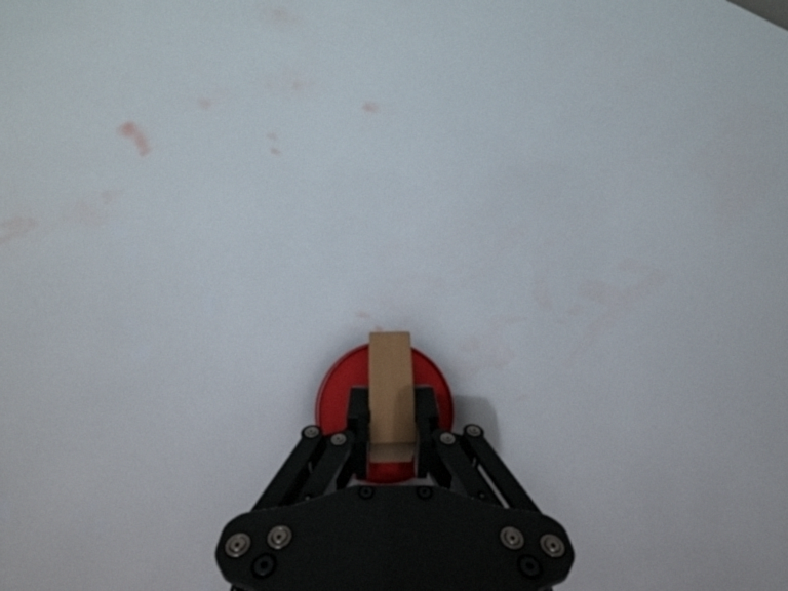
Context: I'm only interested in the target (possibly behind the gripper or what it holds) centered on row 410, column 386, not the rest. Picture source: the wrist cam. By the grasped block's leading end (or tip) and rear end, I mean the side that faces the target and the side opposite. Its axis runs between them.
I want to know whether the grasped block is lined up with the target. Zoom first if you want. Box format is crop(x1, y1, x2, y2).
crop(230, 290, 490, 550)
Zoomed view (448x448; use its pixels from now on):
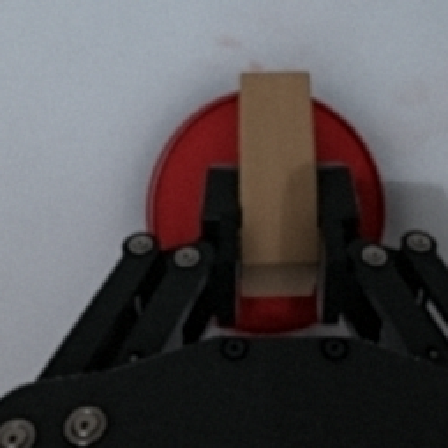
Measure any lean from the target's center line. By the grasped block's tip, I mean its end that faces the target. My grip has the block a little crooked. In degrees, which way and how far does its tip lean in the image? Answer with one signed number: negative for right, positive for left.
-5°
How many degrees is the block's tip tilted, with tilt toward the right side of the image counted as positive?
5°
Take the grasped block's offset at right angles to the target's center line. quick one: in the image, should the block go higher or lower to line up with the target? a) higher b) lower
b
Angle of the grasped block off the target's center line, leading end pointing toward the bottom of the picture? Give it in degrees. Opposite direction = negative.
19
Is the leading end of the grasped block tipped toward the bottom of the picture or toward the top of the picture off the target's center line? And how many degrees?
19° down
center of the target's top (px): (269, 207)
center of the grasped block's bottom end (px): (274, 204)
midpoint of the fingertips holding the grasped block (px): (276, 183)
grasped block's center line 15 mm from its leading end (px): (275, 183)
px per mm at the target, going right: 3.7
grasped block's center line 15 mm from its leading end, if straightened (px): (281, 204)
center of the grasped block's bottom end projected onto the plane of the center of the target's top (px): (270, 204)
